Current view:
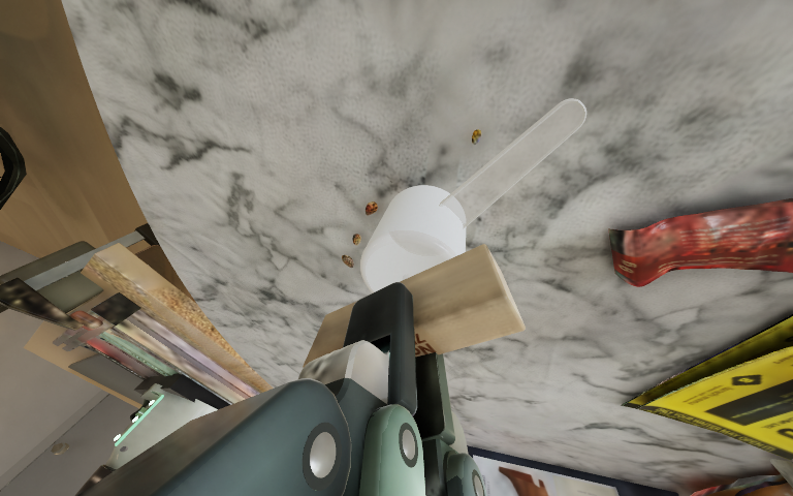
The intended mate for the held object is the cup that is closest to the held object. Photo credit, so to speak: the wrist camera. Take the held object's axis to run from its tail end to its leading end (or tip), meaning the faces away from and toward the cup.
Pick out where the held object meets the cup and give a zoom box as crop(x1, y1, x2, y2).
crop(260, 170, 500, 410)
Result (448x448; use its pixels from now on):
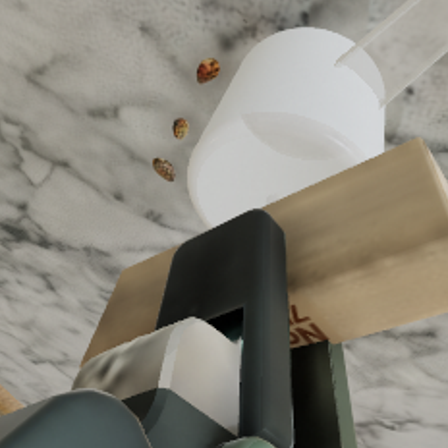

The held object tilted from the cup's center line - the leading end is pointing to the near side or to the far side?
far side

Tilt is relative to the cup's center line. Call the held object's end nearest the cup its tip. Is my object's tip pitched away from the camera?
Yes.

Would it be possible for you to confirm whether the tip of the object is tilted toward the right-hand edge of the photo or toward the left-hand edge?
It is tilted toward the left-hand edge.

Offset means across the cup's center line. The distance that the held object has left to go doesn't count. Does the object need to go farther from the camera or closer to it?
Closer to the camera, by 3.1 mm.
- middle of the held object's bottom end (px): (266, 233)
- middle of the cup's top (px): (277, 205)
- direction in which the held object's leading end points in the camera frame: [0.10, -0.55, 0.83]
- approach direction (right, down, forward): [0.23, -0.57, 0.78]
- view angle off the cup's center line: 44.8°
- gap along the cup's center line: 6.1 mm
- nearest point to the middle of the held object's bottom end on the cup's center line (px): (271, 225)
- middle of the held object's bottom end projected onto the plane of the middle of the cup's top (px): (272, 214)
